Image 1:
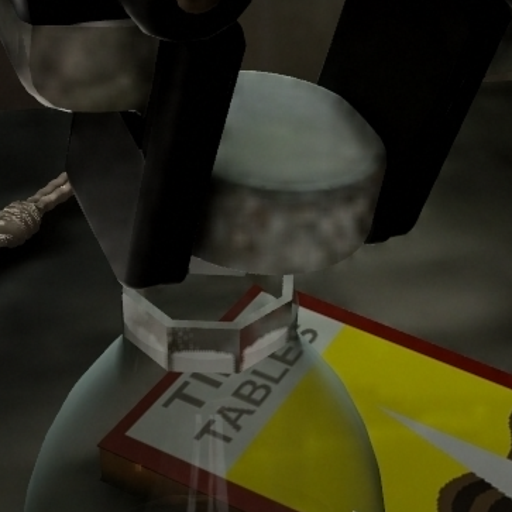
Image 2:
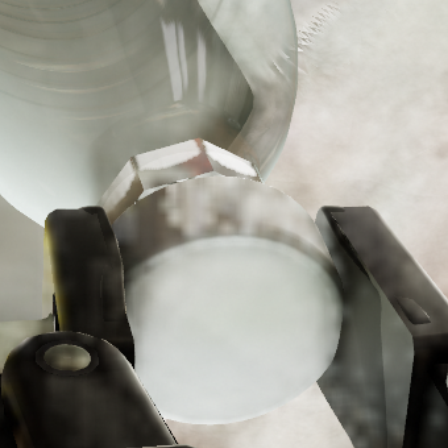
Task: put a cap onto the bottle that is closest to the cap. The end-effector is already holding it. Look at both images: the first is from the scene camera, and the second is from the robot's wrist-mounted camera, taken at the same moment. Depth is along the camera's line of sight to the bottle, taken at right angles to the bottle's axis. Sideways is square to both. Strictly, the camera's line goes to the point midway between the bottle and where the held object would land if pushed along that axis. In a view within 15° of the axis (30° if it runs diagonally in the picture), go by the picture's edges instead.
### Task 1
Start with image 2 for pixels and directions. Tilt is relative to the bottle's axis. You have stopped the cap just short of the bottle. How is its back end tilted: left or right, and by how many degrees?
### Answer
Left, 3°
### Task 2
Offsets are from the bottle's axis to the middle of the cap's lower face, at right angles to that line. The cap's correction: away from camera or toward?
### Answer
Away from the camera.
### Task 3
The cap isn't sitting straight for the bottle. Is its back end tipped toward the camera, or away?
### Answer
Toward
